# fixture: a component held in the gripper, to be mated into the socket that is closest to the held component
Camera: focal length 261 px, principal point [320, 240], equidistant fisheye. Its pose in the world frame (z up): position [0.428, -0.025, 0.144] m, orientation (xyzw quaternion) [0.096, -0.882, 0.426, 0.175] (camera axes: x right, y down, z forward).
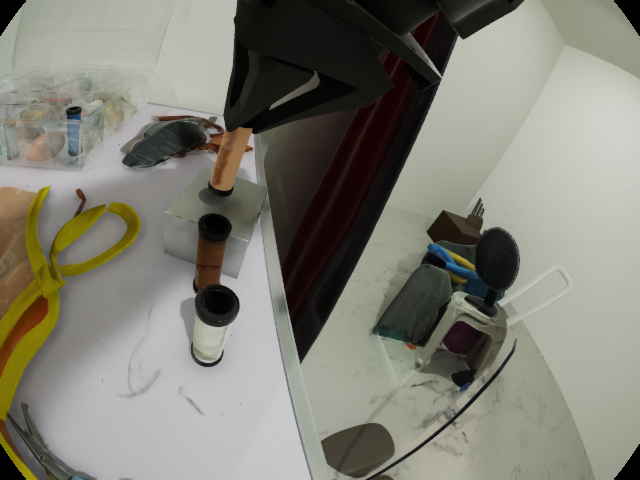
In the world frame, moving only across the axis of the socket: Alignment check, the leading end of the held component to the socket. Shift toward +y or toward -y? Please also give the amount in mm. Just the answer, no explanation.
3 mm +y
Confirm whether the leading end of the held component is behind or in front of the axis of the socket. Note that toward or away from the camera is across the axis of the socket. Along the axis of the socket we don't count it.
Behind
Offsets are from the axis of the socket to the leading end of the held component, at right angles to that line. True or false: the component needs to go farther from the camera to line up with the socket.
False
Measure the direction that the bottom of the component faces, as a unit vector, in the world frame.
[0.01, 0.04, -1.00]
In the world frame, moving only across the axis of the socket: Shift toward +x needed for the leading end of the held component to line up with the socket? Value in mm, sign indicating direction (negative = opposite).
+2
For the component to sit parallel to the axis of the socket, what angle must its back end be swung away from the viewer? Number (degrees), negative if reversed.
-2
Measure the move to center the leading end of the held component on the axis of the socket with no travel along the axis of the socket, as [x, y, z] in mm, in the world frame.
[2.3, 2.8, 0.0]
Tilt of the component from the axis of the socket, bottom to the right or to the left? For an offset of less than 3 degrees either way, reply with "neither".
neither
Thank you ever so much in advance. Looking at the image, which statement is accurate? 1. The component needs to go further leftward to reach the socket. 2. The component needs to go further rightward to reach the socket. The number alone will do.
1
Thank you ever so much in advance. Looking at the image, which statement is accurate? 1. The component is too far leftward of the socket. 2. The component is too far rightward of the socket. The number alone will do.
2
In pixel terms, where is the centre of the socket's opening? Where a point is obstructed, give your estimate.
[214, 196]
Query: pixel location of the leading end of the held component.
[219, 190]
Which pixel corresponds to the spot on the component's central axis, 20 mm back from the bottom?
[226, 165]
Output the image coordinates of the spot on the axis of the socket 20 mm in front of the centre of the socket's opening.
[219, 172]
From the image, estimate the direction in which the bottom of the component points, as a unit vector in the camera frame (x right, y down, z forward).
[-0.40, 0.74, 0.54]
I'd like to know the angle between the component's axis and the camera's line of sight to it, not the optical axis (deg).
59
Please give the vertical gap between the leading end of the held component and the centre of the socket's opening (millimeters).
5
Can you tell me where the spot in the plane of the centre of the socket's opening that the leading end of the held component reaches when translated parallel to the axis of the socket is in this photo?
[218, 195]
